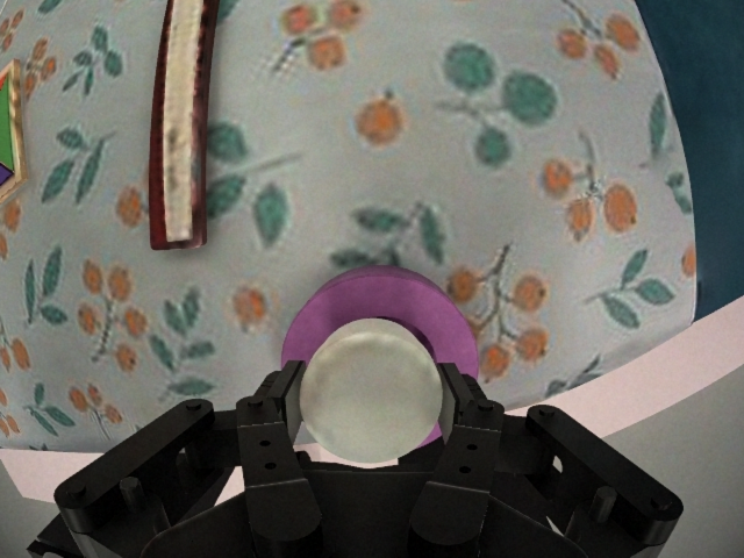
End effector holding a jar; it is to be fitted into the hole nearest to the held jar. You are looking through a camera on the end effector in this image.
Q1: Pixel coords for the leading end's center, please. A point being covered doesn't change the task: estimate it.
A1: [370, 374]

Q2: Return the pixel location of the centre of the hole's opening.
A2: [379, 374]

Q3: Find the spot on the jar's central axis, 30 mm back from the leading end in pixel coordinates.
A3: [369, 405]

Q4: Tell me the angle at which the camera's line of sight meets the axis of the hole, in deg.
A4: 24°

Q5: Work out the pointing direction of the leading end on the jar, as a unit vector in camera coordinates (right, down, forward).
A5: [0.02, -0.15, 0.99]

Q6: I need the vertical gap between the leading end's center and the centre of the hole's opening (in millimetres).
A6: 19.1 mm

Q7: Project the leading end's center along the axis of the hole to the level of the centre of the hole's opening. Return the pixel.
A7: [372, 358]

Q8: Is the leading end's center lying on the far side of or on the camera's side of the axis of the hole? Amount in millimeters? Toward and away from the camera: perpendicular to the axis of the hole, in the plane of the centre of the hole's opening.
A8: Camera's side, 8.5 mm

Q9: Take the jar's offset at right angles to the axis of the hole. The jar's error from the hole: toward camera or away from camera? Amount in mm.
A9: Toward camera, 8.5 mm.

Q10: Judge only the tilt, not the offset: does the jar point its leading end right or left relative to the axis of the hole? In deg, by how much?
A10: 0°

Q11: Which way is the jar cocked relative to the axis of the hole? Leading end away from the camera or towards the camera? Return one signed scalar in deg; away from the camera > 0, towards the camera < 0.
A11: 1
